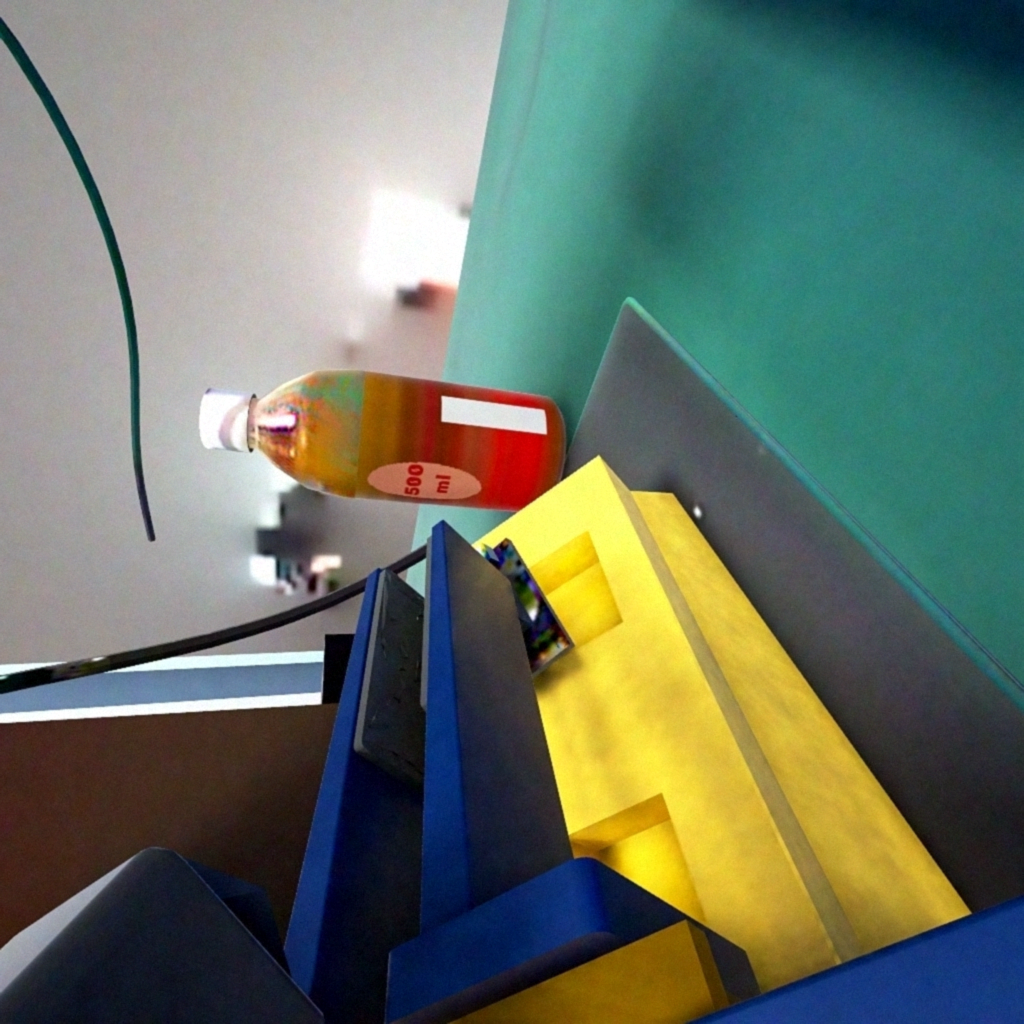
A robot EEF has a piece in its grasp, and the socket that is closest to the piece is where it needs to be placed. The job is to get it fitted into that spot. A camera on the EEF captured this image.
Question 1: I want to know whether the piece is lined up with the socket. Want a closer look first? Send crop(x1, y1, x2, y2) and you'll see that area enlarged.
crop(320, 490, 740, 910)
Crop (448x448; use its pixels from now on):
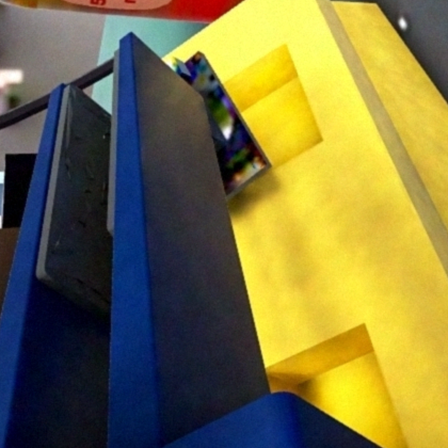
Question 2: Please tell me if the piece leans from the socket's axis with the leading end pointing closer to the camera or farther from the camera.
farther
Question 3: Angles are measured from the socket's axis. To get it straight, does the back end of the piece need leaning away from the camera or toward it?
Away from the camera
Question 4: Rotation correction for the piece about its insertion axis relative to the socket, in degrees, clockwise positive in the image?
+8
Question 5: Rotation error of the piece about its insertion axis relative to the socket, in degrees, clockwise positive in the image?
-8
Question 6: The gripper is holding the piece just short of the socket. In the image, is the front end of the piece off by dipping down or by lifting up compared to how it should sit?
up
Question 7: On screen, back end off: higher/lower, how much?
Lower, 8°
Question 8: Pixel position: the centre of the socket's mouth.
(248, 120)
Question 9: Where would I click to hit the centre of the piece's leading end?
(182, 149)
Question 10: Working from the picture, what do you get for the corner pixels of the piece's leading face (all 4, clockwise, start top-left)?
(108, 135), (203, 53), (272, 166), (159, 253)
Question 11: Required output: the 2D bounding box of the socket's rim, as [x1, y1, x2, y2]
[190, 41, 323, 207]
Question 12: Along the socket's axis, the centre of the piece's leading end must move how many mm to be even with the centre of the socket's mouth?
17.7 mm
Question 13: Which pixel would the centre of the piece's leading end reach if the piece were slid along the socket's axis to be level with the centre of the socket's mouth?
(222, 175)
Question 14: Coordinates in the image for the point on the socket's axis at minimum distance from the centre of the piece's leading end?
(212, 92)
